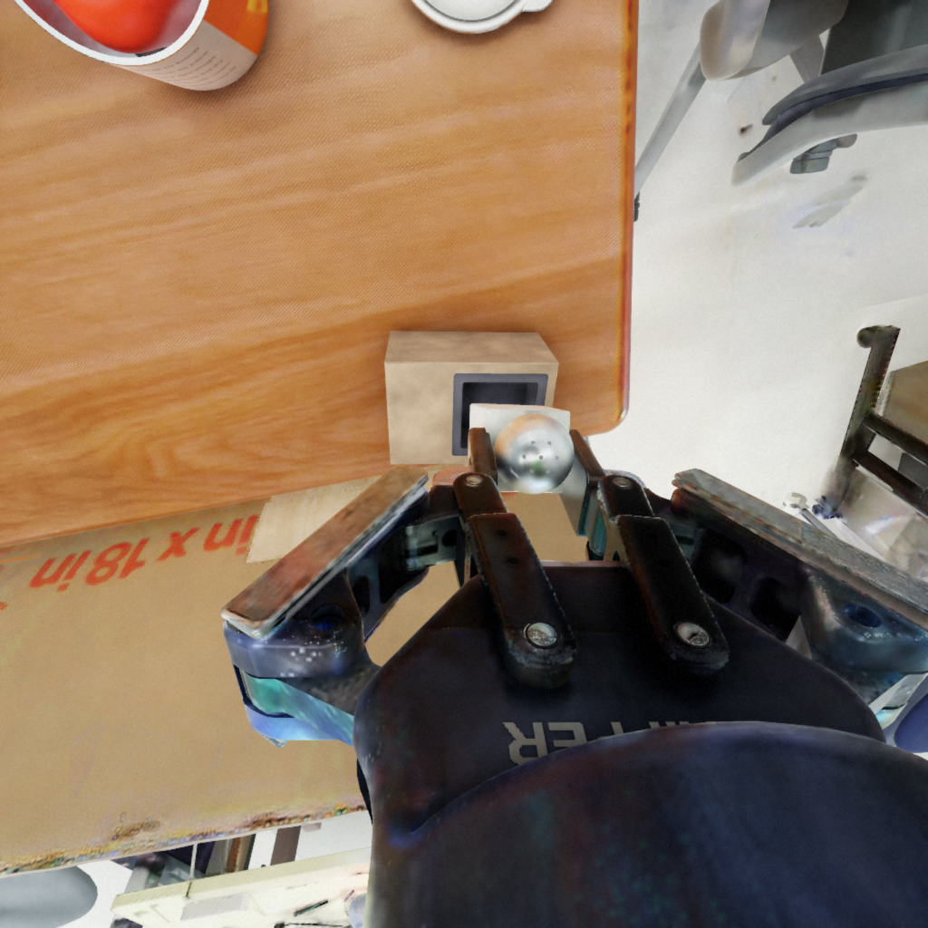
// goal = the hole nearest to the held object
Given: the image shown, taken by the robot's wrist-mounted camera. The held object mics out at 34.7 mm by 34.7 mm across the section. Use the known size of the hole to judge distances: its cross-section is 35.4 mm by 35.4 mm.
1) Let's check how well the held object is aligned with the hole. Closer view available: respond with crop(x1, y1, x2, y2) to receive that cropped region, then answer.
crop(350, 310, 700, 660)
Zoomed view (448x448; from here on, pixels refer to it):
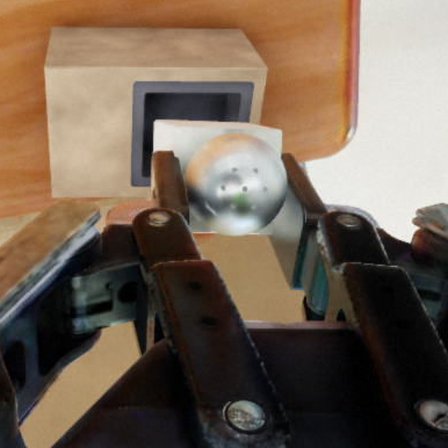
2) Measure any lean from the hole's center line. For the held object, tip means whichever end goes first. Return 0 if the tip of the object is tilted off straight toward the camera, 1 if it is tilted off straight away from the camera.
1
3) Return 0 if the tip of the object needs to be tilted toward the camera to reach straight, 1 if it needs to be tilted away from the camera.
0
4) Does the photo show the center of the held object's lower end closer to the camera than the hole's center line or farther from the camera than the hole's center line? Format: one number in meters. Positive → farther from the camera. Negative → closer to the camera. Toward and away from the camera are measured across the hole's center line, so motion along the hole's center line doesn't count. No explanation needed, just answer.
+0.0069
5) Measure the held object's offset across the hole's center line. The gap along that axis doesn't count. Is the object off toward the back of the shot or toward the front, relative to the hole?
Toward the back
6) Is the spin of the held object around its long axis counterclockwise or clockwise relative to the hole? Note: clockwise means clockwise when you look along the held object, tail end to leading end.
clockwise
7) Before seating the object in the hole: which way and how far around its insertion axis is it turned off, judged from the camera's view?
clockwise 2°
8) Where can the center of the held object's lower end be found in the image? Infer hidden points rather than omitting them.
(199, 169)
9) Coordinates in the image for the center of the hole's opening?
(189, 136)
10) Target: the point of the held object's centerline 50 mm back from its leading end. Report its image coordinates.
(223, 179)
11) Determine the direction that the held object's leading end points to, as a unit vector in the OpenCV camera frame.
[-0.04, -0.10, 0.99]
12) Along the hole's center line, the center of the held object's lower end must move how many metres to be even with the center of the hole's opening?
0.0133 m
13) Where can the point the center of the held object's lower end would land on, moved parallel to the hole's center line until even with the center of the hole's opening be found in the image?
(194, 151)
